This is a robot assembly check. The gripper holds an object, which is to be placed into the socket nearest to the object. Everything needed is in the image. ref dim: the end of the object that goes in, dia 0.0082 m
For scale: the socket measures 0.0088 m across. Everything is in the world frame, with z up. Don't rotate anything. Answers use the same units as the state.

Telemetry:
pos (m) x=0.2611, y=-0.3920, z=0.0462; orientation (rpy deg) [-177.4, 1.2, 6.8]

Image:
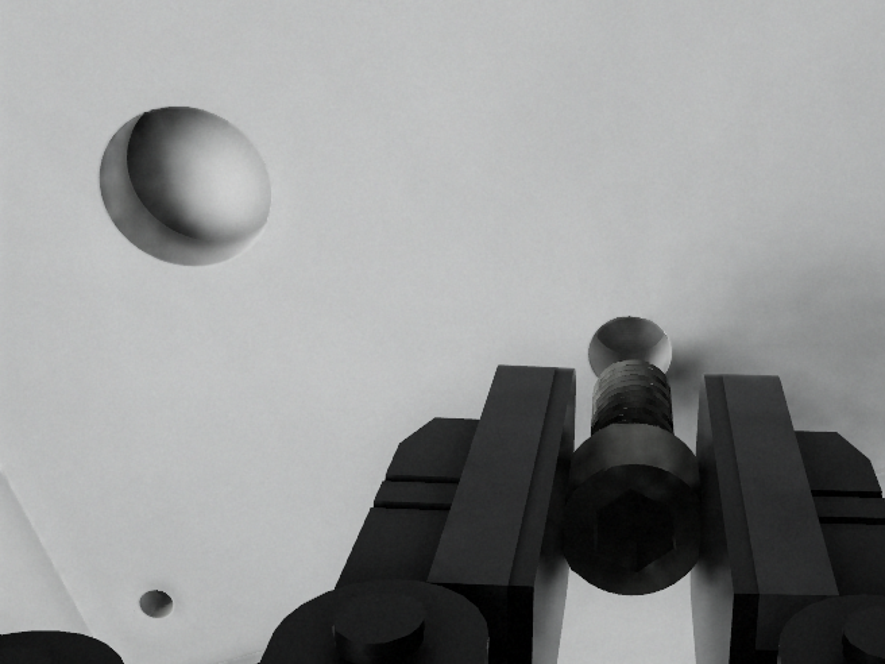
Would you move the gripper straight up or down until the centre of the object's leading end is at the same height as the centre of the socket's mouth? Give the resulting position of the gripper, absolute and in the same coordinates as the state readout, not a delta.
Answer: x=0.2611, y=-0.3920, z=0.0403
